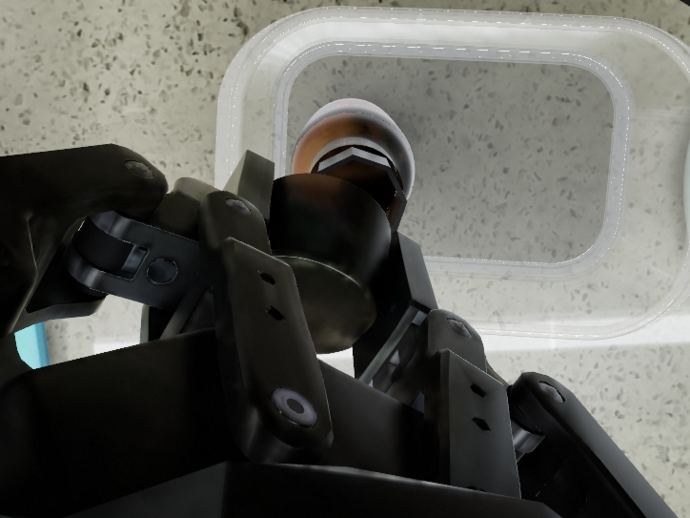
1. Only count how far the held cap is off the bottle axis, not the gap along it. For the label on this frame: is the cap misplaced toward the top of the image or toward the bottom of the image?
Top
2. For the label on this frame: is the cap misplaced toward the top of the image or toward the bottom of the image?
Top
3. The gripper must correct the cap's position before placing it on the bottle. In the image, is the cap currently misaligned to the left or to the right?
To the left
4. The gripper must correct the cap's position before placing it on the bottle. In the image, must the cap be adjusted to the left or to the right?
To the right
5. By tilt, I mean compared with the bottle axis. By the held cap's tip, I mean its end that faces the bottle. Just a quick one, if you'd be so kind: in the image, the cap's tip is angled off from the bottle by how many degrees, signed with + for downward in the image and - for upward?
-33°
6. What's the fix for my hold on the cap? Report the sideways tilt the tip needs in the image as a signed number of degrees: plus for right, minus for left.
-10°
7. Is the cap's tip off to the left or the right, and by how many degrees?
The right, 10°
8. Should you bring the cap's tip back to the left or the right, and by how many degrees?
The left, 10°
